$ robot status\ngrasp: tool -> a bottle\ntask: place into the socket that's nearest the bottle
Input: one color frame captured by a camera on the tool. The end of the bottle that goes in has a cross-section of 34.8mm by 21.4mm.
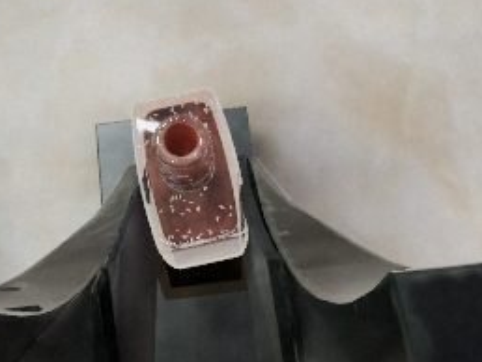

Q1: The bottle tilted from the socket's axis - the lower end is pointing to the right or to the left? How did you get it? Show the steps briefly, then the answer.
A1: Lower end at (196, 203)
30 mm back along its center line: (186, 165)
If it were straight, that would be at (195, 172)
The difference has a component of 8.1 px to the left
At about 4.74 px/mm, that's 8.1 / 4.74 = 1.7 mm
Its upper end leans asin(1.7 / 30) = 3° that way, so its lower end points to the right
So: right
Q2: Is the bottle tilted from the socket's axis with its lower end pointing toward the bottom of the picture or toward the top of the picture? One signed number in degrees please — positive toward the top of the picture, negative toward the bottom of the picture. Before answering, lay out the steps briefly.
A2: Lower end at (196, 203)
30 mm back along its center line: (186, 165)
If it were straight, that would be at (195, 172)
The difference has a component of 7.4 px toward the top of the picture
At about 4.55 px/mm, that's 7.4 / 4.55 = 1.6 mm
Its upper end leans asin(1.6 / 30) = 3° that way, so its lower end points toward the bottom of the picture
So: -3
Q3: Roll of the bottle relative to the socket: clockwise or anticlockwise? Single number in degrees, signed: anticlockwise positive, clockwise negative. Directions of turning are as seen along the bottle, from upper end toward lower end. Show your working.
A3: Across its lower end, its midline runs from (158, 211) to (234, 194)
Matched to the socket, that would run from (158, 208) to (235, 198)
So it's rolled about 5° anticlockwise
So: 5
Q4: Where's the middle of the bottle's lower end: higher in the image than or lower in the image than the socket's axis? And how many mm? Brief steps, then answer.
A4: Lower end at (196, 203), socket at (199, 216)
Gap along the axis ≈ 8.7 mm
Pushed straight in, it lands at (196, 210)
Its miss has a component of 6.7 px toward the top of the picture
Scale that way ≈ 3.58 px/mm
Offset = 6.7 / 3.58 = 1.9 mm
So: 1.9 mm higher
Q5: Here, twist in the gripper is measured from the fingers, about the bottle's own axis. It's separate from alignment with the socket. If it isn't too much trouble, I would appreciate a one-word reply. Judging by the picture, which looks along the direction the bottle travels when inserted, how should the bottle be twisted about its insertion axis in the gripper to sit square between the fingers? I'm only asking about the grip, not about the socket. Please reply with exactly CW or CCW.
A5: CW
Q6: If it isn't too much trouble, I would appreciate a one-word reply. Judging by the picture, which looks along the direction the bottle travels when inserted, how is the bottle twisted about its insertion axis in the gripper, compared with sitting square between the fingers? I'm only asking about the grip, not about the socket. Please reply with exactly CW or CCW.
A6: CCW
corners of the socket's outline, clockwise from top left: (149, 157), (232, 147), (251, 278), (163, 288)
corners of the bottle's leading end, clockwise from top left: (147, 154), (220, 138), (248, 254), (170, 271)
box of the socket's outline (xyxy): [149, 147, 251, 288]
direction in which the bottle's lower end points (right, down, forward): [0.08, 0.39, 0.92]
